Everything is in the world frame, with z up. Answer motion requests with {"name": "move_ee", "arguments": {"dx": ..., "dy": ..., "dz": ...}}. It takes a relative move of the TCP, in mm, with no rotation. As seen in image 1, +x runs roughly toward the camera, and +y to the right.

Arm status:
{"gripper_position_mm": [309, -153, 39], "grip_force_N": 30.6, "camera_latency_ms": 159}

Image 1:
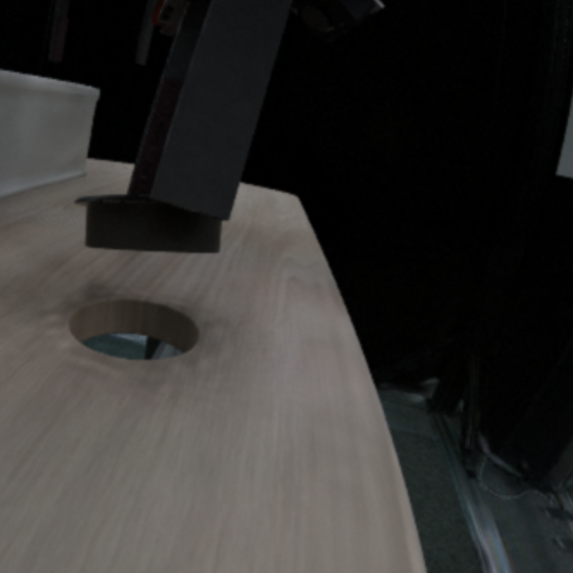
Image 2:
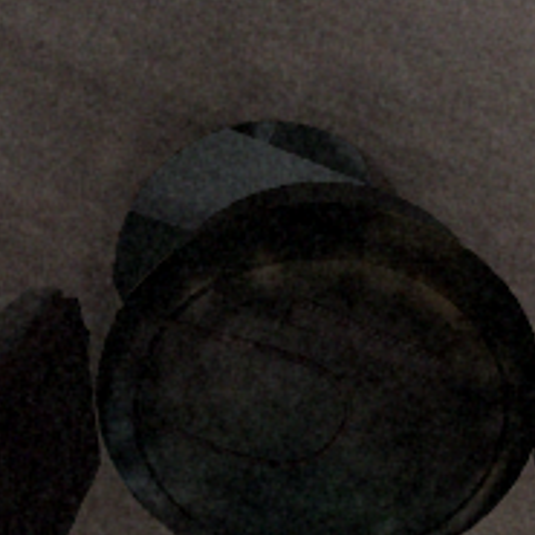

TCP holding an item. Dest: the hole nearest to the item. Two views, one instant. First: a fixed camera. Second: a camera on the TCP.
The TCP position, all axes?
[309, -153, 39]
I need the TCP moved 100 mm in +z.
{"name": "move_ee", "arguments": {"dx": 0, "dy": 0, "dz": 100}}
